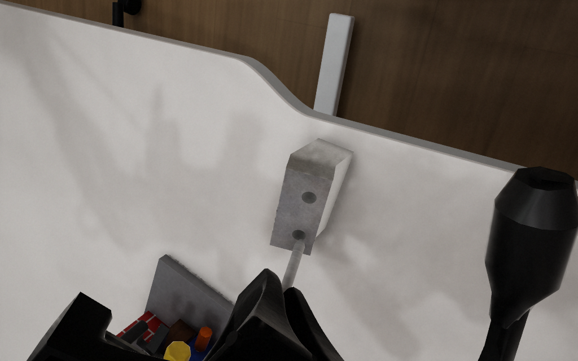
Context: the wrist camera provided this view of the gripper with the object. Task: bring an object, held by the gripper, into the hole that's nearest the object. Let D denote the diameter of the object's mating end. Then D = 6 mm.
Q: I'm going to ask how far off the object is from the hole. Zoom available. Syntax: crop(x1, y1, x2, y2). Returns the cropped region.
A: crop(250, 210, 350, 310)
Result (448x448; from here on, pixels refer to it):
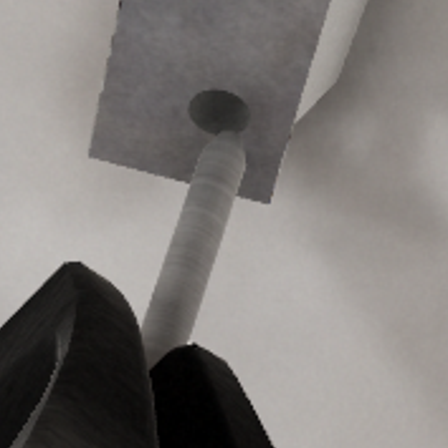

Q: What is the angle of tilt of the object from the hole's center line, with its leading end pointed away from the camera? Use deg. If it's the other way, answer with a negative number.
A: -8

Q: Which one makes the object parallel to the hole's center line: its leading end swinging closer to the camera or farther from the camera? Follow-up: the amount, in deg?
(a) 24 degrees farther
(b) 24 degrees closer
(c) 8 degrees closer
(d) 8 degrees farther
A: d
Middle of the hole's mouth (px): x=219, y=112
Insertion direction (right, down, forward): [0.18, -0.58, 0.79]
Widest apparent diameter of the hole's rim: 63 px
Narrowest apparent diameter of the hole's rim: 45 px
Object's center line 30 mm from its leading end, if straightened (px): x=190, y=310
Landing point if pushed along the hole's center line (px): x=235, y=117
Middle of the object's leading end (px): x=231, y=136
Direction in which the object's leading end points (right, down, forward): [0.27, -0.66, 0.70]
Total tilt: 9 degrees
